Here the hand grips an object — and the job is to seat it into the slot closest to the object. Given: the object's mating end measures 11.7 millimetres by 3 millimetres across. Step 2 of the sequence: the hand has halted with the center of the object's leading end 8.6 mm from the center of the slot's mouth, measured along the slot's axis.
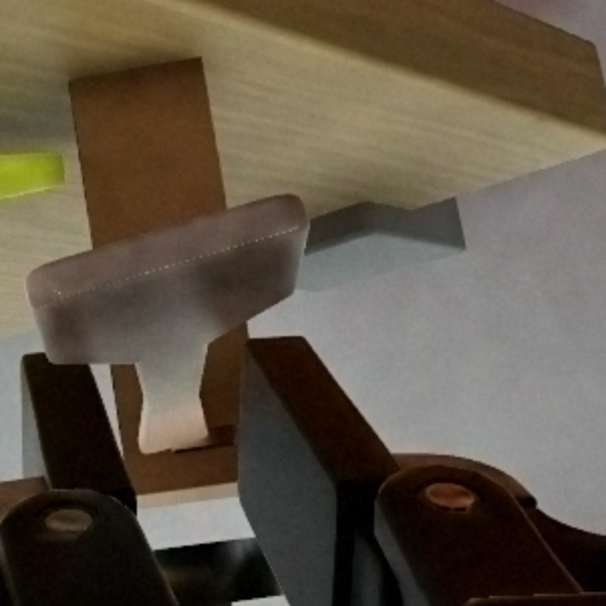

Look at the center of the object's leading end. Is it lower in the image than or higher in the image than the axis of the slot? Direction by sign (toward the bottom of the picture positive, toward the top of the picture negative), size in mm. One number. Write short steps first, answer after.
Leading end at [172, 438], slot at [203, 438]
Gap along the axis ≈ 8.6 mm
Pushed straight in, it lands at [174, 443]
Its miss has a component of 4.2 px toward the bottom of the picture
Scale that way ≈ 5.66 px/mm
Offset = 4.2 / 5.66 = 0.7 mm
So: 0.7

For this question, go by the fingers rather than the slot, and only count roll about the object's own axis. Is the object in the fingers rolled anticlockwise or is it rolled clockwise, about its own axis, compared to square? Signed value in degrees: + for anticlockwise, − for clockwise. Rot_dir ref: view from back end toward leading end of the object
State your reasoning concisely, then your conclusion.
Across its leading end, its midline runs from [142, 447] to [203, 430]
Square in the fingers, that would run from [141, 441] to [204, 436]
So it's rolled about 11° anticlockwise
So: 11

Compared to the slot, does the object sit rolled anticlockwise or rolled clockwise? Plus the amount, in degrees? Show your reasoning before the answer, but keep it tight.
Across its leading end, its midline runs from [142, 447] to [203, 430]
Matched to the slot, that would run from [141, 443] to [204, 434]
So it's rolled about 8° anticlockwise
So: Anticlockwise, 8°

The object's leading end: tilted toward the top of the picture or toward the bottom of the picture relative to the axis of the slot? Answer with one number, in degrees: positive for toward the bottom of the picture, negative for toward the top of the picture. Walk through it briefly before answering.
Leading end at [172, 438]
50 mm back along its center line: [171, 403]
If it were straight, that would be at [162, 402]
The difference has a component of 1.1 px toward the bottom of the picture
At about 7.17 px/mm, that's 1.1 / 7.17 = 0.2 mm
Its back end leans asin(0.2 / 50) = 0° that way
So: 0

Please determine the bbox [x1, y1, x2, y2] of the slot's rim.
[168, 424, 239, 453]

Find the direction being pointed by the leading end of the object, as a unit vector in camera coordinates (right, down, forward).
[0.15, 0.20, 0.97]

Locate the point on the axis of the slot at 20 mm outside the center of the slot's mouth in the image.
[202, 426]
